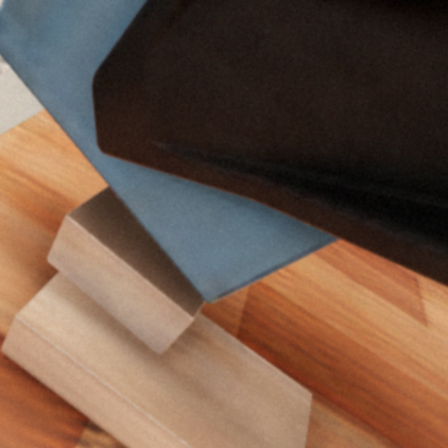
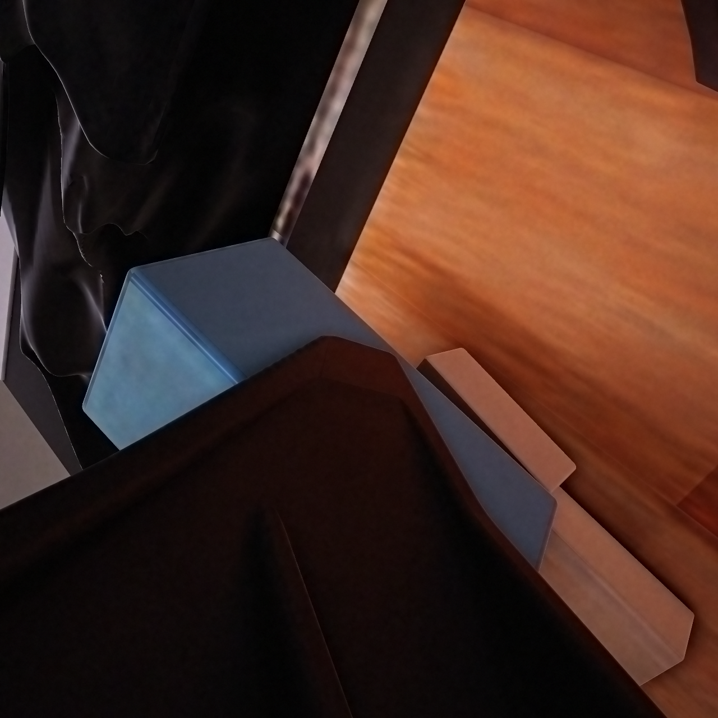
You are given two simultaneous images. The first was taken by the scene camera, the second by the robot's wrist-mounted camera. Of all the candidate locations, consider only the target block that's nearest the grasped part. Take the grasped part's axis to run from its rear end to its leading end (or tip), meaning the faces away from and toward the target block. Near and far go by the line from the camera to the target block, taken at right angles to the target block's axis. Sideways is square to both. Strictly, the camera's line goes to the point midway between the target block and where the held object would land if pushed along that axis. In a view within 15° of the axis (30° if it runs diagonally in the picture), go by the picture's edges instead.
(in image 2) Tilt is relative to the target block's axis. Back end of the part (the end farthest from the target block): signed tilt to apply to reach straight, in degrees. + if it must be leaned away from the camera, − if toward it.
3°

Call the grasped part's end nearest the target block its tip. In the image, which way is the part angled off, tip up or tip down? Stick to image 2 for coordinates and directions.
Tip up

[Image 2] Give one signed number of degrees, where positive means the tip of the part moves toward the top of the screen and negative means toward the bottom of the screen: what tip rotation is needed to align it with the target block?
-14

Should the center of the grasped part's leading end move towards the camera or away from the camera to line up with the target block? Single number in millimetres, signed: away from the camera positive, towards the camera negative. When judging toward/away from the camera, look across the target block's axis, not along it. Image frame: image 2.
-1.2

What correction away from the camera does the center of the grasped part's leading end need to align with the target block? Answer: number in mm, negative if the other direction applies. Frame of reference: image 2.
-1.2

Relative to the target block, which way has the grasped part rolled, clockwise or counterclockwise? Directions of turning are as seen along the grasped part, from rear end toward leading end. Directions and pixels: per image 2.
clockwise

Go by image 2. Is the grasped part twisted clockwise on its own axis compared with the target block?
yes

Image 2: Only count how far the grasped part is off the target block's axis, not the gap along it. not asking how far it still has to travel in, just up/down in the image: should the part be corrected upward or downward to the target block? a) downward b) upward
a

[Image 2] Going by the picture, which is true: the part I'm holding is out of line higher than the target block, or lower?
higher

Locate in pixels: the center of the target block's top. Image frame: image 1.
(165, 227)

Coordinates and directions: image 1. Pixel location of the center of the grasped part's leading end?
(139, 149)

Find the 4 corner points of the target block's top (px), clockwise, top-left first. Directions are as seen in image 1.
(63, 213), (144, 158), (248, 238), (196, 322)

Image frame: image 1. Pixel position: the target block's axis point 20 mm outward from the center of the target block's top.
(216, 153)

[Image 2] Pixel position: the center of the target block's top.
(431, 472)

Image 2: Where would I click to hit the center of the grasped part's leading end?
(363, 413)

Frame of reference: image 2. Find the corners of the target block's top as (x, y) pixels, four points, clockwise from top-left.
(424, 353), (554, 495), (439, 586), (340, 456)

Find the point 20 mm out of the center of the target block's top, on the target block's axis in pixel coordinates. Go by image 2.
(360, 514)

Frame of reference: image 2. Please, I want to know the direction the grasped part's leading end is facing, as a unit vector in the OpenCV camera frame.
[0.48, -0.32, 0.82]

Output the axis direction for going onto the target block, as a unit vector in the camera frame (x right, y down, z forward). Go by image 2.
[0.62, -0.13, 0.77]

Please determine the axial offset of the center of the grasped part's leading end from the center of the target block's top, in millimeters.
8.7

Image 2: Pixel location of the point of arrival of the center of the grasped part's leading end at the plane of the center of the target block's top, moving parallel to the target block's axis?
(393, 403)

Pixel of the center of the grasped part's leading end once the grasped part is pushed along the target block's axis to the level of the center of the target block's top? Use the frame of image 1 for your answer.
(122, 180)

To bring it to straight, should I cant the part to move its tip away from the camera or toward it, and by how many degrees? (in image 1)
Tip toward the camera, 5°

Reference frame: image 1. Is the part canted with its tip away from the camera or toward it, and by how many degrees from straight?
Tip away from the camera, 5°
